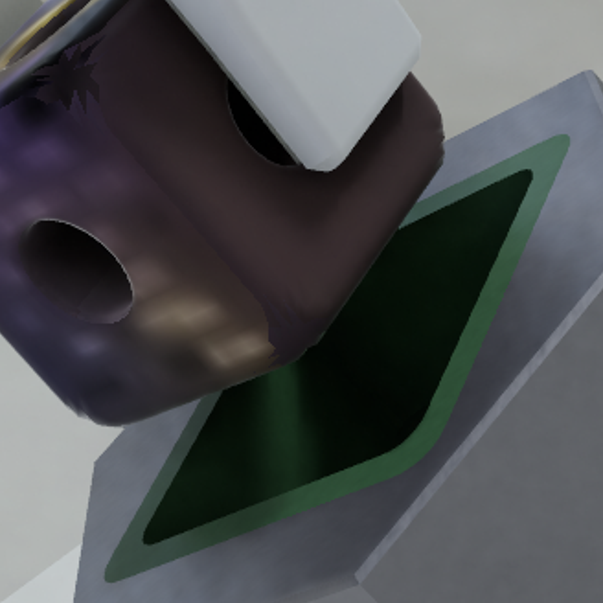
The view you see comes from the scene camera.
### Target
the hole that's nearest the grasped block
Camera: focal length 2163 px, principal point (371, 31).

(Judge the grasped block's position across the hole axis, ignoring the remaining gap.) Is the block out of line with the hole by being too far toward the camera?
No
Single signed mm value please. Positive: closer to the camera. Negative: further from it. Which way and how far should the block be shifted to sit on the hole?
5.3
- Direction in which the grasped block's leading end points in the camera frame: [0.62, 0.76, 0.21]
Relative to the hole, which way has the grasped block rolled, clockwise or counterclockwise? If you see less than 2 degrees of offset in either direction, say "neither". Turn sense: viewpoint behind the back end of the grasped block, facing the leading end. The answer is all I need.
Clockwise
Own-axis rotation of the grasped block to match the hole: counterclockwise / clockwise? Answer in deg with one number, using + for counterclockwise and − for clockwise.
+5
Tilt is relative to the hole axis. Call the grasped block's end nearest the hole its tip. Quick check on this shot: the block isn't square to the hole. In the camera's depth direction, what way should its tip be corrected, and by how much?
Away from the camera, 3°
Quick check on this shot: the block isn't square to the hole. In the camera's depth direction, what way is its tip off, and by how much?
Toward the camera, 3°
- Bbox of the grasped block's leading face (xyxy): [95, 135, 472, 448]
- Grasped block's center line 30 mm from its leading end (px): (83, 58)
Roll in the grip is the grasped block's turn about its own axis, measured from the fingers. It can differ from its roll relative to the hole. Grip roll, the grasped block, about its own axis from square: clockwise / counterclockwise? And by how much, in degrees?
Counterclockwise, 1 degree
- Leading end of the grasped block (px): (284, 291)
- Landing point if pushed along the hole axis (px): (328, 337)
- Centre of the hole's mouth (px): (338, 354)
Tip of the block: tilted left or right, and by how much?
Left by 3°
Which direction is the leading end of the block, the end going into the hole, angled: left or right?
left
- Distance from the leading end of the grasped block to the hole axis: 5.3 mm
